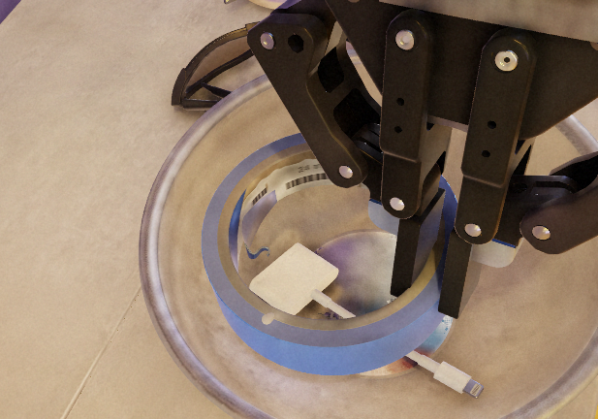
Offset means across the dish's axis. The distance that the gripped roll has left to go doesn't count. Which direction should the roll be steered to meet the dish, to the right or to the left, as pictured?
It should be steered to the right.
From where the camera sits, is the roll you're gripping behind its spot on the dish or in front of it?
In front
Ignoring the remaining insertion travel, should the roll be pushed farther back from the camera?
Yes.
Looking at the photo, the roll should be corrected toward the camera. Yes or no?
No
